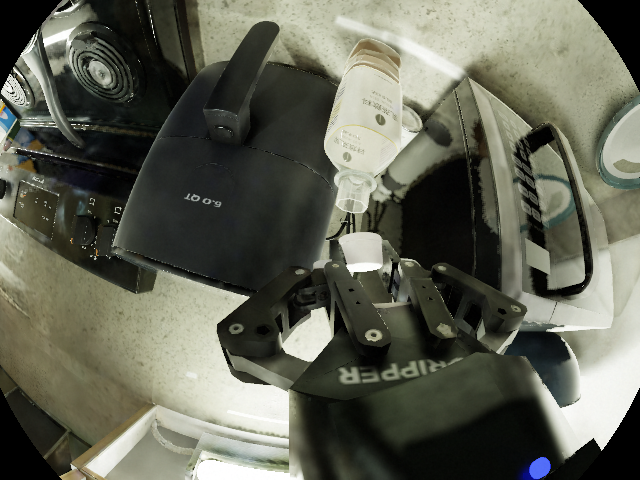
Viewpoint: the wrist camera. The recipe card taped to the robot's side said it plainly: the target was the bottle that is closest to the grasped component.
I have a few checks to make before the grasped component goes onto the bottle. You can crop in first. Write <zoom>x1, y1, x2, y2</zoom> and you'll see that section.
<zoom>320, 160, 430, 270</zoom>
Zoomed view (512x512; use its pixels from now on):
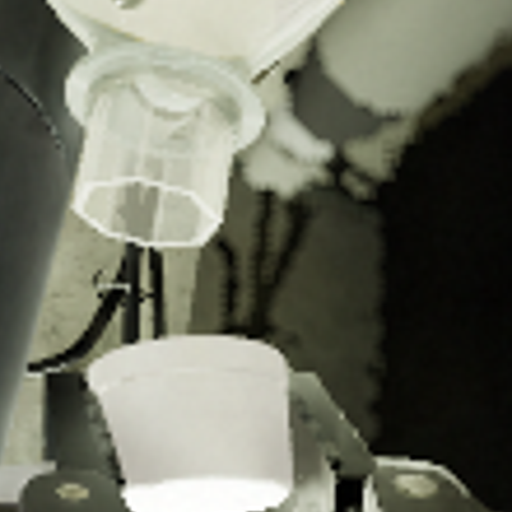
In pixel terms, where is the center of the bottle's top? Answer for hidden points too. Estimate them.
[146, 214]
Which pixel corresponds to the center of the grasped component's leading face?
[186, 369]
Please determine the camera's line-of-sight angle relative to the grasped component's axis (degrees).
71.9
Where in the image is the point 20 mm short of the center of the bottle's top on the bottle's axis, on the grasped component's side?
[125, 332]
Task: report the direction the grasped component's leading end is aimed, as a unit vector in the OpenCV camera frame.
[-0.01, -0.95, 0.31]
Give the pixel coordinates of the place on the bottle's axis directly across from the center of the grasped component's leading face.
[119, 364]
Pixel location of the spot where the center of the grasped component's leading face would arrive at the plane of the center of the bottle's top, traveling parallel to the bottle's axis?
[209, 216]
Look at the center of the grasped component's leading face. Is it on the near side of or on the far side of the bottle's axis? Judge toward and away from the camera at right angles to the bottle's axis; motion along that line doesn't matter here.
Near side
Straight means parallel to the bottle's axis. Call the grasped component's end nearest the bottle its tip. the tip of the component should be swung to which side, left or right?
right
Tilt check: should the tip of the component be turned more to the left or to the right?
right
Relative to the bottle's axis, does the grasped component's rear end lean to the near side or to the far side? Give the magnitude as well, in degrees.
0.0 deg
